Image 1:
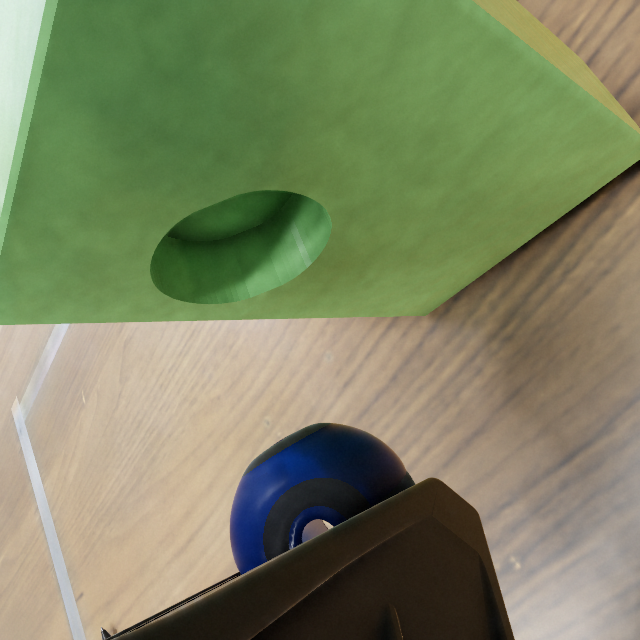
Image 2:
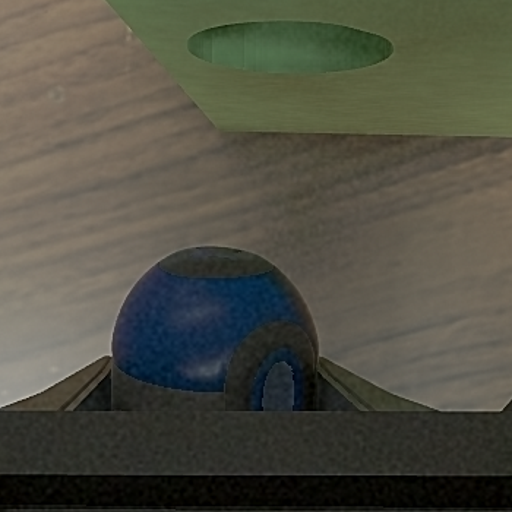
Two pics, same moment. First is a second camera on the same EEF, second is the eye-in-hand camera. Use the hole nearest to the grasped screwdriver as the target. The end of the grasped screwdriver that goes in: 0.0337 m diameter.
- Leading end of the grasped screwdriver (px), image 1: (281, 439)
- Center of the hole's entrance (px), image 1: (245, 255)
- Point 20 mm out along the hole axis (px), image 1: (278, 346)
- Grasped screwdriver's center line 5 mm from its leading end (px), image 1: (294, 463)
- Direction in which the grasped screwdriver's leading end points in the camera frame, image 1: [-0.51, -0.84, 0.18]
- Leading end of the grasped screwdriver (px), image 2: (217, 251)
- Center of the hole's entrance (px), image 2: (288, 50)
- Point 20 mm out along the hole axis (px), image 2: (286, 167)
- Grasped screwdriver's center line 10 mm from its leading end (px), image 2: (215, 314)
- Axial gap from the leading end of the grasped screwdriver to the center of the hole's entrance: 33.7 mm
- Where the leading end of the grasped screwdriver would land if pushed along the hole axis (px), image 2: (224, 53)
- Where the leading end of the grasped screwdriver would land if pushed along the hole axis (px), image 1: (229, 288)
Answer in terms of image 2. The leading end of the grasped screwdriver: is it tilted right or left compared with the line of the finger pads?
Right
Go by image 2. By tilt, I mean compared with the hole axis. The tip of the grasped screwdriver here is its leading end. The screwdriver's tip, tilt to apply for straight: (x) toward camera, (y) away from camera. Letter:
y
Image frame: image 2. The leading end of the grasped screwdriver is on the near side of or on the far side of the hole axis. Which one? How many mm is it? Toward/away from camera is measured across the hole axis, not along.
3.6 mm to the far side
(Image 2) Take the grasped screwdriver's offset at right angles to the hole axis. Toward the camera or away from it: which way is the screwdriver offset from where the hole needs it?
Away
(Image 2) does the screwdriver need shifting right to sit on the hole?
yes
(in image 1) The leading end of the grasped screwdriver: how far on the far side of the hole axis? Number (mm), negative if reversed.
10.5
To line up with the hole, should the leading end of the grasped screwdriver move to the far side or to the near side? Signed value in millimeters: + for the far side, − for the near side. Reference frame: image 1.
-10.5
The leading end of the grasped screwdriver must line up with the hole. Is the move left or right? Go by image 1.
Right
